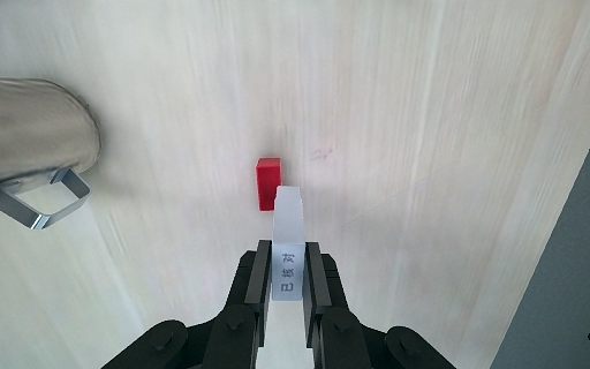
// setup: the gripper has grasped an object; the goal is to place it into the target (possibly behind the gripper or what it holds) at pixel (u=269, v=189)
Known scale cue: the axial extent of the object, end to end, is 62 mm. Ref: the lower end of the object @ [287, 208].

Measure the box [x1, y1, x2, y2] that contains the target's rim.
[257, 166, 280, 210]
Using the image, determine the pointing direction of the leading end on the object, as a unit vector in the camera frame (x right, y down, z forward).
[-0.03, -0.39, 0.92]
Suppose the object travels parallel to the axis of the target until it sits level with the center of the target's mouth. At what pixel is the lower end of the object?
[287, 199]
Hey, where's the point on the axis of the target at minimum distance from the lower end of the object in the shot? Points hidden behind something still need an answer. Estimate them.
[268, 198]
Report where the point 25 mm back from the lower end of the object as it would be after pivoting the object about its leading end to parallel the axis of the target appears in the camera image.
[287, 228]
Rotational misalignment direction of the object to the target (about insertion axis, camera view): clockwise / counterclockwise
clockwise
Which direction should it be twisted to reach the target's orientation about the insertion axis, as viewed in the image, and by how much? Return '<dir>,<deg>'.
counterclockwise,3
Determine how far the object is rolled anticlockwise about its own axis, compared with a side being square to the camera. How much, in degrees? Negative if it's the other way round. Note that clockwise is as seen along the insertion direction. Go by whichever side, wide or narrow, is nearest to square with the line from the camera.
-2
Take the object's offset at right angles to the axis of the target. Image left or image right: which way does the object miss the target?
Image right
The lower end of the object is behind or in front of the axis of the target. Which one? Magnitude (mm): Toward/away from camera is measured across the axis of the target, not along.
7 mm behind
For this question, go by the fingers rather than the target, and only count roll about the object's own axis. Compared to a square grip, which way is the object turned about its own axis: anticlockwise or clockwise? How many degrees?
2° anticlockwise
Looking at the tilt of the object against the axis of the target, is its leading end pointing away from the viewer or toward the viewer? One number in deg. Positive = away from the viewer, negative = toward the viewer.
0
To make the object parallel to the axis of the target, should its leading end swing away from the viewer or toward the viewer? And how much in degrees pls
0°
